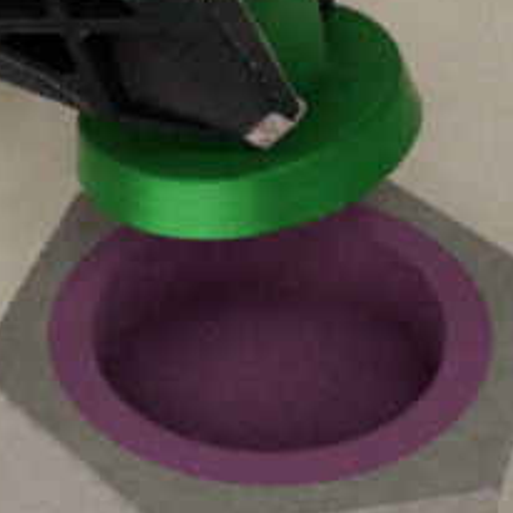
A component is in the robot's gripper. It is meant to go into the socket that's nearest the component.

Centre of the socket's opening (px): [266, 325]
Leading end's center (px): [245, 133]
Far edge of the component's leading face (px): [247, 39]
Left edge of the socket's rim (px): [90, 323]
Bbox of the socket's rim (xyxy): [90, 214, 446, 452]
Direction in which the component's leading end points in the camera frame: [0.25, 0.75, 0.61]
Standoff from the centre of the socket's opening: 21 mm
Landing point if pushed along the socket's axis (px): [245, 264]
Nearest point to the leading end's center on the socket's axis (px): [267, 192]
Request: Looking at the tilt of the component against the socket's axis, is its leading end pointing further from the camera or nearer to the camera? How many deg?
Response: Nearer, 1°
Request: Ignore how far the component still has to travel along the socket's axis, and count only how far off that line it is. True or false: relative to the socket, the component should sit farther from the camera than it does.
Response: False
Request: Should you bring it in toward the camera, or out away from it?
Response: In toward the camera
